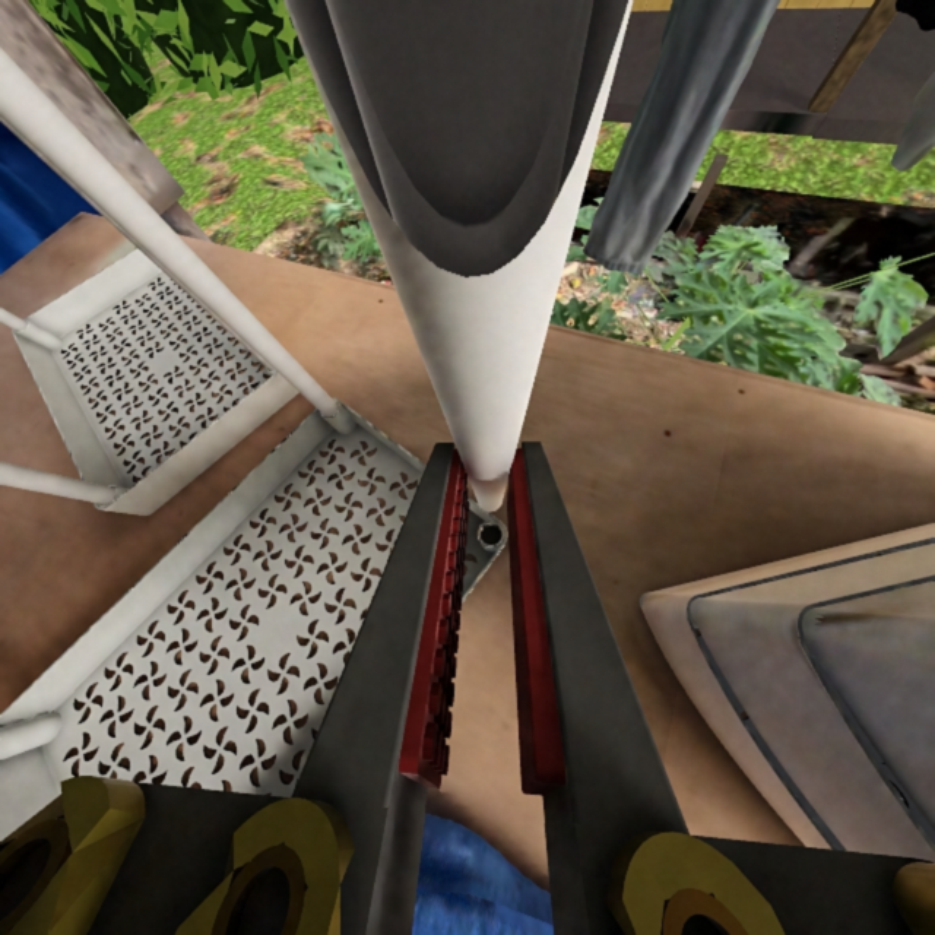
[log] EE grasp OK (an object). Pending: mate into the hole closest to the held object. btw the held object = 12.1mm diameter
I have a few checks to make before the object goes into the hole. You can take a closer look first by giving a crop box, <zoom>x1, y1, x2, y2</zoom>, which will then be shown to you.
<zoom>420, 440, 570, 590</zoom>
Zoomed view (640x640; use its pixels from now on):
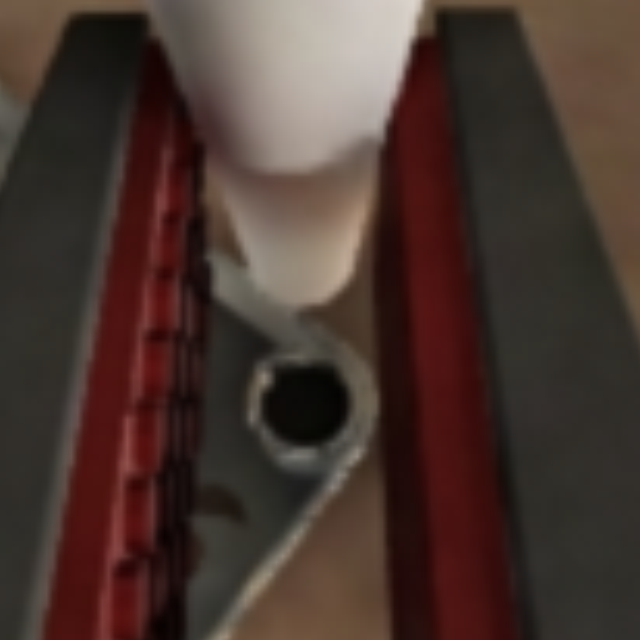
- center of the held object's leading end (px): x=300, y=254
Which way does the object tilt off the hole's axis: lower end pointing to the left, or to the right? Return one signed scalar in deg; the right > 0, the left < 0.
-1
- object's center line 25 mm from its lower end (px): x=298, y=219
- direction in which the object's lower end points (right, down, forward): [0.08, 0.24, 0.97]
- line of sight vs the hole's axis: 8°
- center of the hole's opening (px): x=304, y=400
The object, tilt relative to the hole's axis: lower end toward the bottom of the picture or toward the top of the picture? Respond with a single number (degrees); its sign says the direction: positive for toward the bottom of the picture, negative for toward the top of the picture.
-7
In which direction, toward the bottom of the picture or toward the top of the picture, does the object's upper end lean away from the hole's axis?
down
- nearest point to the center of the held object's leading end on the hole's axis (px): x=295, y=358
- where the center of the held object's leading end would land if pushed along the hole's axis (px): x=308, y=314
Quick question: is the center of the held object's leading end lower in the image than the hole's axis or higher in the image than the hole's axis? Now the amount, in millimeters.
12.0 mm higher
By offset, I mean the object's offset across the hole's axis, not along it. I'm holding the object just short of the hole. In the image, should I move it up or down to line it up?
down
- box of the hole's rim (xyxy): [259, 355, 349, 446]
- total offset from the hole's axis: 12.1 mm
